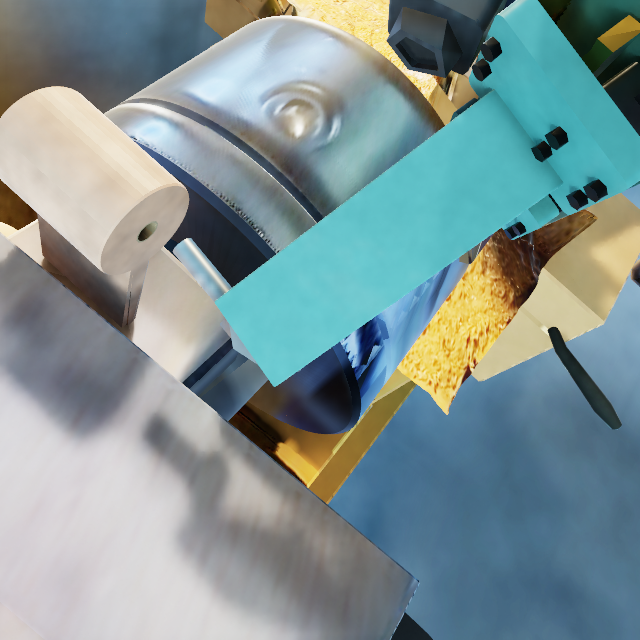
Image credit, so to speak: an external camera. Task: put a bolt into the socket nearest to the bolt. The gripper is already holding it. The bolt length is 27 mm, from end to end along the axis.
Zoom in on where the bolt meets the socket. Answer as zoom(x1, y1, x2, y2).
zoom(100, 140, 270, 310)
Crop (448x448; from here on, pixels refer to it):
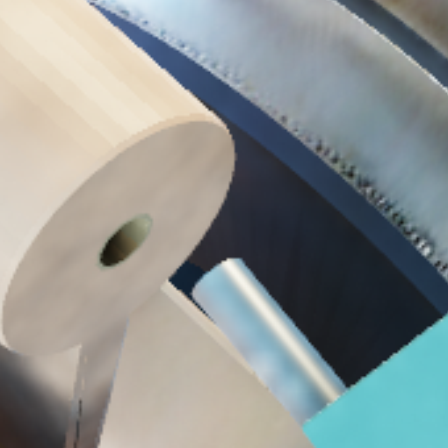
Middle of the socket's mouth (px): (124, 242)
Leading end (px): (216, 278)
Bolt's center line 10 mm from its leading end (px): (281, 357)
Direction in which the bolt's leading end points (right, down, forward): [-0.64, -0.77, 0.02]
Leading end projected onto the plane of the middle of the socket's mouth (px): (124, 195)
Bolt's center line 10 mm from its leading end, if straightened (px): (292, 346)

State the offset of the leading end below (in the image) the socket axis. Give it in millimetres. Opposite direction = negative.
-3

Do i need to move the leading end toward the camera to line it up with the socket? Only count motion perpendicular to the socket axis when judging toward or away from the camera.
No

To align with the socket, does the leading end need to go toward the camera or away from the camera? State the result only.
Away
